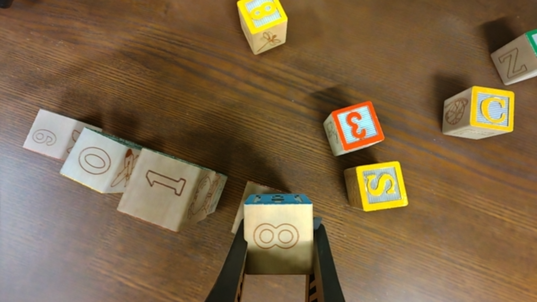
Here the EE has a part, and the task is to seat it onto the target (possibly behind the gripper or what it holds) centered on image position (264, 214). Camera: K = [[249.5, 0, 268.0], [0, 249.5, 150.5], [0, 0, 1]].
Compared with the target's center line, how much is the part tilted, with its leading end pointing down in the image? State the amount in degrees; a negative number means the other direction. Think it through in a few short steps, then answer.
Leading end at (277, 221)
20 mm back along its center line: (278, 232)
If it were straight, that would be at (278, 227)
The difference has a component of 4.7 px down in the image
At about 2.25 px/mm, that's 4.7 / 2.25 = 2.1 mm
Its back end leans asin(2.1 / 20) = 6° that way, so its leading end points up in the image
Answer: -6

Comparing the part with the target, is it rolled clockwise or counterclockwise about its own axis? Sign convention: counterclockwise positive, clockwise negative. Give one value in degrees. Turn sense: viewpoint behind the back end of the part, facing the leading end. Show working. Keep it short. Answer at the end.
Across its leading end, its midline runs from (250, 222) to (305, 221)
Matched to the target, that would run from (251, 213) to (303, 230)
So it's rolled about 18° counterclockwise
Answer: 18

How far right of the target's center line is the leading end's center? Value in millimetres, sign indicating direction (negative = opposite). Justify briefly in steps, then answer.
Leading end at (277, 221), target at (264, 214)
Gap along the axis ≈ 3.0 mm
Pushed straight on, it lands at (277, 221)
Its miss has a component of 13.5 px right
Scale that way ≈ 1.81 px/mm
Offset = 13.5 / 1.81 = 7.5 mm
Answer: 7.5

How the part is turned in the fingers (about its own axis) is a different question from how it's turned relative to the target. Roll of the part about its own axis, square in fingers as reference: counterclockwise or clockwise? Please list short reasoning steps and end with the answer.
Across its leading end, its midline runs from (250, 222) to (305, 221)
Square in the fingers, that would run from (250, 219) to (305, 224)
So it's rolled about 5° counterclockwise
Answer: counterclockwise

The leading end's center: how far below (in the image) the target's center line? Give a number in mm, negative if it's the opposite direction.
3.5

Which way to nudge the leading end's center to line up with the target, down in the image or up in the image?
up

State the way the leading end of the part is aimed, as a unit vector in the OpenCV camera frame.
[0.03, 0.04, 1.00]
